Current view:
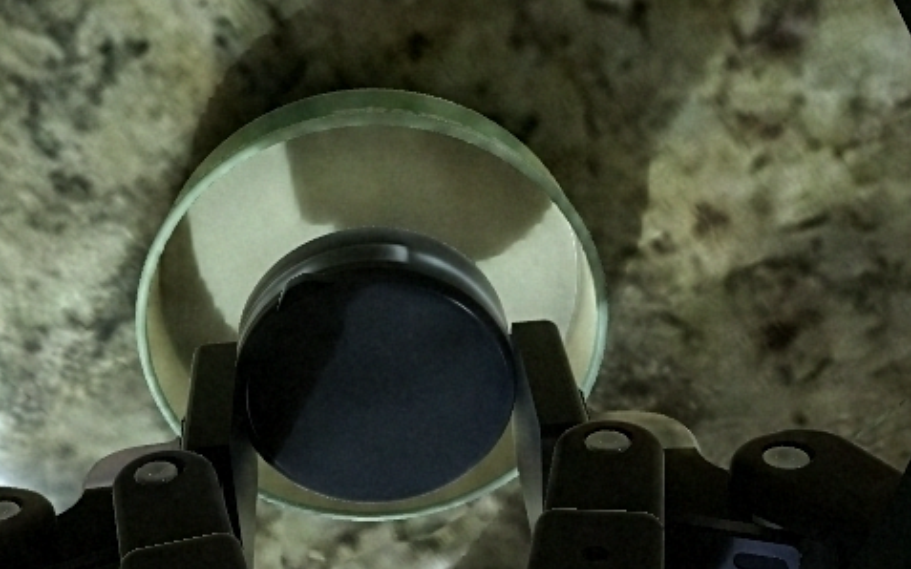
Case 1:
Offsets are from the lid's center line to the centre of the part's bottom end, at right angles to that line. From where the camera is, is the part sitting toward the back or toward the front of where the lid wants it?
front
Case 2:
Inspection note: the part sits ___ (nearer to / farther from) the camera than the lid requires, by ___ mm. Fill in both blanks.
Nearer to, 3.8 mm
